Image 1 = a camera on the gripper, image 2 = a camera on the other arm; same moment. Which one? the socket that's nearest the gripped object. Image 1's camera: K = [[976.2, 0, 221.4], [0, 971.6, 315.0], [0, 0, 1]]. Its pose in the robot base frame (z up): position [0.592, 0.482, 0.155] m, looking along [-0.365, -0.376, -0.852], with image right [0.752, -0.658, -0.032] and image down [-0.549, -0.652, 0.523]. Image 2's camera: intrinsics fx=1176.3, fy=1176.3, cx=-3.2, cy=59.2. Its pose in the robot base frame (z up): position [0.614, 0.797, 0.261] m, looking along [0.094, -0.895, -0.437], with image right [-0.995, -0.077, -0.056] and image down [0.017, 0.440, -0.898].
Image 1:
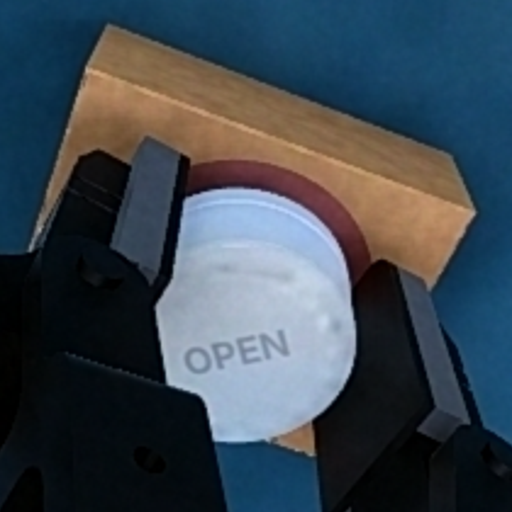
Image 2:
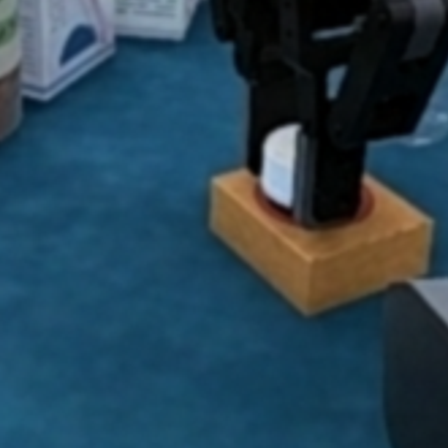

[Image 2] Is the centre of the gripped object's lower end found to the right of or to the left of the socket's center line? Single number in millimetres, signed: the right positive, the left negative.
-2
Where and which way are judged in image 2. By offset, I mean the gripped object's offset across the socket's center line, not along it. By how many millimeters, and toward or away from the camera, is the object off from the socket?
3 mm toward the camera.
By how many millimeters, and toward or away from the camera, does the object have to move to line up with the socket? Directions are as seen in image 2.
3 mm away from the camera.
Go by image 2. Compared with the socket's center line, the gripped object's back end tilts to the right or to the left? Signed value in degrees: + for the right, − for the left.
-1
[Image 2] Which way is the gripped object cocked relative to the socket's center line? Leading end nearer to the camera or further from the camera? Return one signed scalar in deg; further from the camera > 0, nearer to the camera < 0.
0
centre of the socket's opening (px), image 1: (234, 287)
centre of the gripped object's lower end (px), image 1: (236, 290)
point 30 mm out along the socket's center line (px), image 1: (230, 402)
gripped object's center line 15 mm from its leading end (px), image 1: (235, 344)
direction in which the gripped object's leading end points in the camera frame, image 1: [0.02, -0.52, 0.86]
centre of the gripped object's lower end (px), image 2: (309, 185)
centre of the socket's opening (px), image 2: (313, 196)
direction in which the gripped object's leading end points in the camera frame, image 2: [0.07, 0.90, 0.43]
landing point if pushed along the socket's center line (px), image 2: (308, 199)
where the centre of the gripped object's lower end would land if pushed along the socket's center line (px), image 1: (237, 270)
